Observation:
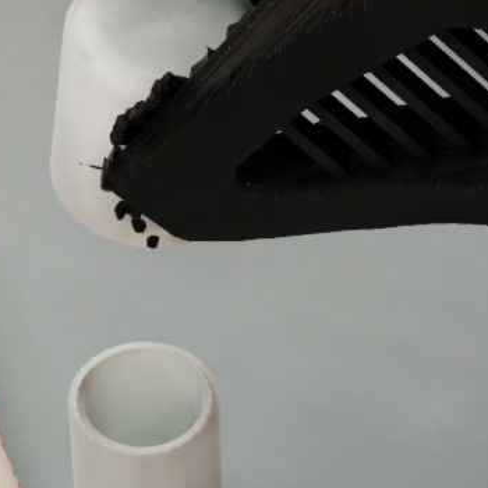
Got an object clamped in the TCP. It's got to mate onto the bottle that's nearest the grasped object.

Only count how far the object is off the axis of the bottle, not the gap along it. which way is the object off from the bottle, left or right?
right
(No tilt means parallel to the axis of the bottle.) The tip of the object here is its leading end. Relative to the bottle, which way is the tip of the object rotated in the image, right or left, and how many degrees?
Left, 6 degrees
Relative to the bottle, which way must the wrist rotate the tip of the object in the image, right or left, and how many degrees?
Right, 6 degrees
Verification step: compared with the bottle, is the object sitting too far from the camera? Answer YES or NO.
YES
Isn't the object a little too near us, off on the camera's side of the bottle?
No
